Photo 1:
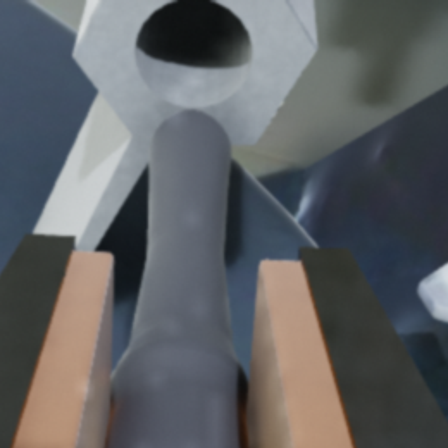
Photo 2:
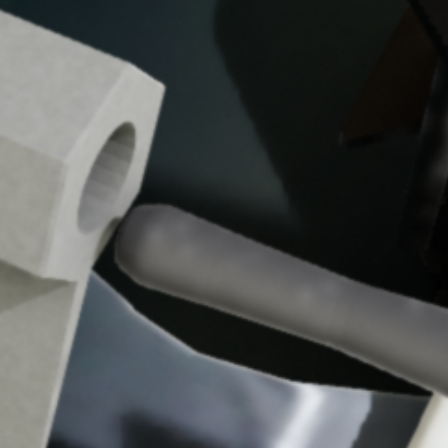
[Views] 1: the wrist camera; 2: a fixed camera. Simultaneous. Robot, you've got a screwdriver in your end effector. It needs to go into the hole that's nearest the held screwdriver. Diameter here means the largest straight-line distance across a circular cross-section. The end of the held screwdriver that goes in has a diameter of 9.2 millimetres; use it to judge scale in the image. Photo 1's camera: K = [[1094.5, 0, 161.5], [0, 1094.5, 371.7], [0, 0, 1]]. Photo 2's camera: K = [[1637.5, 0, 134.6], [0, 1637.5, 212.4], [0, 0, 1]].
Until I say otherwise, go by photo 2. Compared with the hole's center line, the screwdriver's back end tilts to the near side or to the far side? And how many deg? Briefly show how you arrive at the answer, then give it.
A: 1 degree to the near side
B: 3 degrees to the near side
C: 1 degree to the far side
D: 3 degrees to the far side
If it were straight, the screwdriver would be seen about 74° from end-on
It's seen about 71° from end-on
Its back end leans 74 - 71 = 3° to the near side, so its leading end points to the far side
=> B
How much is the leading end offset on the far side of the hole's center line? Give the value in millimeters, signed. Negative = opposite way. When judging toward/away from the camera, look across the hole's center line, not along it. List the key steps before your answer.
Photo 2: leading end at (121, 232), hole at (107, 178)
Photo 1: leading end at (191, 132), hole at (193, 54)
Let g be the gap along the axis, d the offset away from photo 2's camera, and s the offset downward in photo 2
s ≈ 4.7 mm
In photo 2 it looks 3.8 mm out along the axis: 0.96 g + 0.29 d = 3.8
In photo 1 it looks 0.5 mm across the axis (right is positive): 0.59 d - 0.81 s = 0.5
Solving: g = 1.8 mm, d = 7.3 mm
=> +7.3
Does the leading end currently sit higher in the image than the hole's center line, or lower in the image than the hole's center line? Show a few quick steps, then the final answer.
Leading end at (121, 232), hole at (107, 178)
Gap along the axis ≈ 1.7 mm
Pushed straight in, it lands at (107, 226)
Its miss has a component of 43.7 px toward the bottom of the picture
Scale that way ≈ 9.22 px/mm
Offset = 43.7 / 9.22 = 4.7 mm
=> Lower
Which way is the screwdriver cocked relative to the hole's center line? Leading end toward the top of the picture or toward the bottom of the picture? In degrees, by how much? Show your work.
Leading end at (121, 232)
30 mm back along its center line: (375, 326)
If it were straight, that would be at (371, 342)
The difference has a component of 16.8 px toward the top of the picture
At about 9.52 px/mm, that's 16.8 / 9.52 = 1.8 mm
Its back end leans asin(1.8 / 30) = 3° that way, so its leading end points toward the bottom of the picture
=> Down, 3 degrees
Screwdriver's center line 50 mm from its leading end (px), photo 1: (178, 416)
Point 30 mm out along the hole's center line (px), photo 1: (179, 209)
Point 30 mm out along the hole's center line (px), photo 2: (367, 290)
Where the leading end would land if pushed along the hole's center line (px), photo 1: (191, 125)
